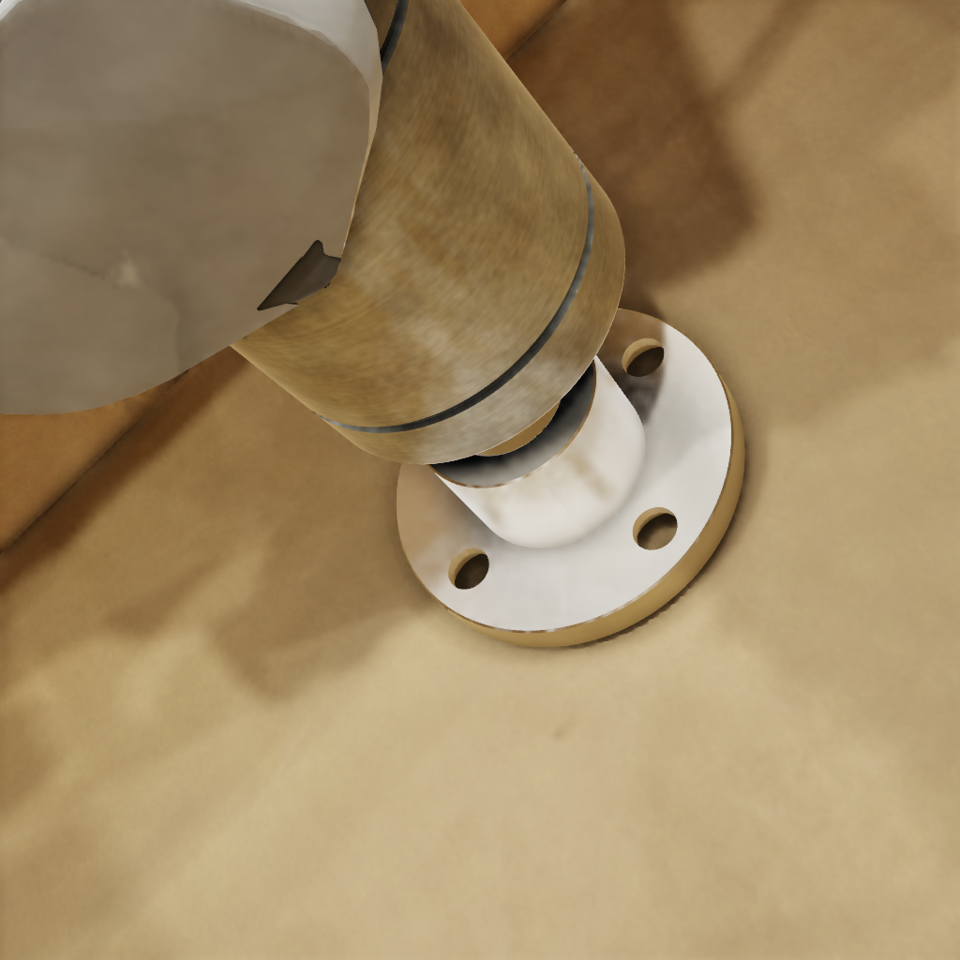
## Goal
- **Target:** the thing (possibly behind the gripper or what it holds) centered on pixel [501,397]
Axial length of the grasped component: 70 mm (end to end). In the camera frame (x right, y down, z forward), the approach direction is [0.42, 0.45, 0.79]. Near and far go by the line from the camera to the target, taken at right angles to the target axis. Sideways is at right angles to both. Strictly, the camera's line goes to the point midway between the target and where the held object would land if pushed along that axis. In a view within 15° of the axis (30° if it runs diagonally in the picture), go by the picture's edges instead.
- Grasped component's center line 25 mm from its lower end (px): (372, 210)
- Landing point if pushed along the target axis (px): (476, 319)
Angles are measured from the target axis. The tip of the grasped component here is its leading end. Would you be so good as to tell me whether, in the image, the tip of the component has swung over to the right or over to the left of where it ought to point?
It has swung 4° over to the right.
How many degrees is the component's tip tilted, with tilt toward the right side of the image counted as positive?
4°
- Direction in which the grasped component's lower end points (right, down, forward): [0.48, 0.41, 0.77]
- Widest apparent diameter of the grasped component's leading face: 356 px
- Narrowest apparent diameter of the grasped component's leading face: 256 px
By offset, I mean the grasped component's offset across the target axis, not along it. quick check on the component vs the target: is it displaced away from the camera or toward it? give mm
away from the camera, 14.5 mm
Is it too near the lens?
No
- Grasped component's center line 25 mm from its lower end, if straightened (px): (382, 204)
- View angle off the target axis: 40 degrees
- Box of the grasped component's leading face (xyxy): [317, 155, 627, 466]
